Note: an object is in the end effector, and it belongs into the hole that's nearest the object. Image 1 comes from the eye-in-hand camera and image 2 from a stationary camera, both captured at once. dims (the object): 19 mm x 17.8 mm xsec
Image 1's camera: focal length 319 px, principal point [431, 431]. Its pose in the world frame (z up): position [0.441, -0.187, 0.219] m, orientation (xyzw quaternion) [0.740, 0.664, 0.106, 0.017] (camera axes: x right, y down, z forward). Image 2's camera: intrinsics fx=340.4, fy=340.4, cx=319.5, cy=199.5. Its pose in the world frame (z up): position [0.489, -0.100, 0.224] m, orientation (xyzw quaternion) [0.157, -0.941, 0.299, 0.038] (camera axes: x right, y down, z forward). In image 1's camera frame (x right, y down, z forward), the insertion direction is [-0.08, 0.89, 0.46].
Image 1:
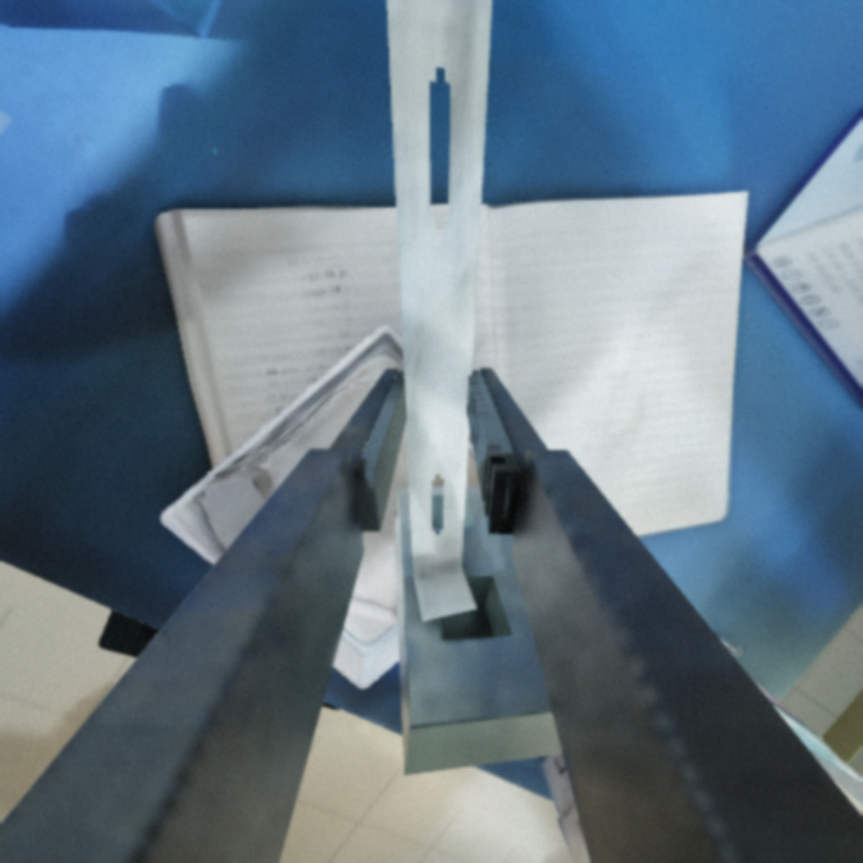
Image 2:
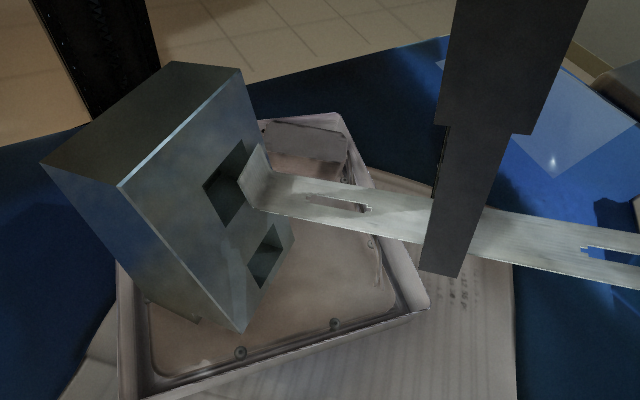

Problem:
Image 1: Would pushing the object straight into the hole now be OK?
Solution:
Not yet. Swing the object's tail end 5 degrees to the right, pivoting on its leading end. Roll it 6 degrees clockwise, as seen from its tail end. Shift the object 0.0100 m to the right. Then slide it straight in.

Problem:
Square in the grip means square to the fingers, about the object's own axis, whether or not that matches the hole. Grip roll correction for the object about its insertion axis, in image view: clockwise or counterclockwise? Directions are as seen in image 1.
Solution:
clockwise

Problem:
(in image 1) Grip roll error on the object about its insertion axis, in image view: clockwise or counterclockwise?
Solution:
counterclockwise
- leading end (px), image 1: [443, 591]
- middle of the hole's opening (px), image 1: [469, 605]
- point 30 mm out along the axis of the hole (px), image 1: [482, 544]
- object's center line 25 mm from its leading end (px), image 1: [444, 540]
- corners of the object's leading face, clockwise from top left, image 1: [413, 576], [460, 566], [476, 608], [422, 621]
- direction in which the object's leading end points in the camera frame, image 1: [0.01, 0.89, 0.45]
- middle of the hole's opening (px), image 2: [233, 184]
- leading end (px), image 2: [255, 176]
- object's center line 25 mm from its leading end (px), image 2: [315, 187]
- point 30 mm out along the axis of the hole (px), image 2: [306, 203]
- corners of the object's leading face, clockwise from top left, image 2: [258, 142], [270, 172], [252, 208], [236, 181]
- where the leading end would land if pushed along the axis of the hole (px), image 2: [249, 174]
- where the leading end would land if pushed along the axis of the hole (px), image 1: [442, 596]
